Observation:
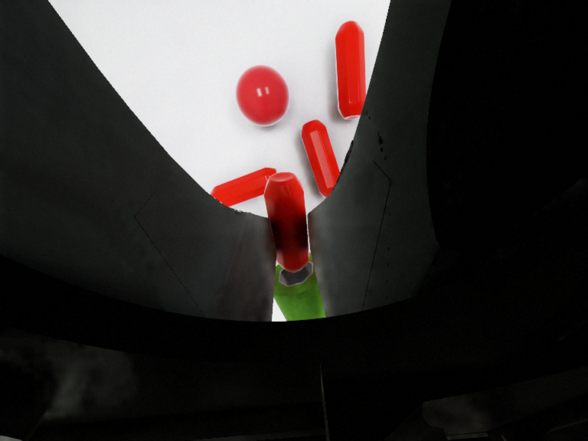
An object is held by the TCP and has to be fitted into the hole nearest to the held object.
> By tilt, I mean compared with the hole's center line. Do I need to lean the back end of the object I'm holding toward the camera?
No.
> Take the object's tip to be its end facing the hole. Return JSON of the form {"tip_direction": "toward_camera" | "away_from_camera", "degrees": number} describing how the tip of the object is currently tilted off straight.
{"tip_direction": "away_from_camera", "degrees": 13}
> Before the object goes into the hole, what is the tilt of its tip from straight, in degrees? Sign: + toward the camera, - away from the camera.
-13°
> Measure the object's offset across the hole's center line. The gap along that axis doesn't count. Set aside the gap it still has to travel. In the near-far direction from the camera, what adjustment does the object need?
Move it nearer the camera.
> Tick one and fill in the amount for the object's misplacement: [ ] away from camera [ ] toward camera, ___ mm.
Away from camera, 3.5 mm
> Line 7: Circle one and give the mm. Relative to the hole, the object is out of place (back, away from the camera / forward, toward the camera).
Back, away from the camera, 3.5 mm
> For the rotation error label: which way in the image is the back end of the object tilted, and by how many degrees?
Right, 12°
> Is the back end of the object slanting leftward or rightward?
It slants rightward.
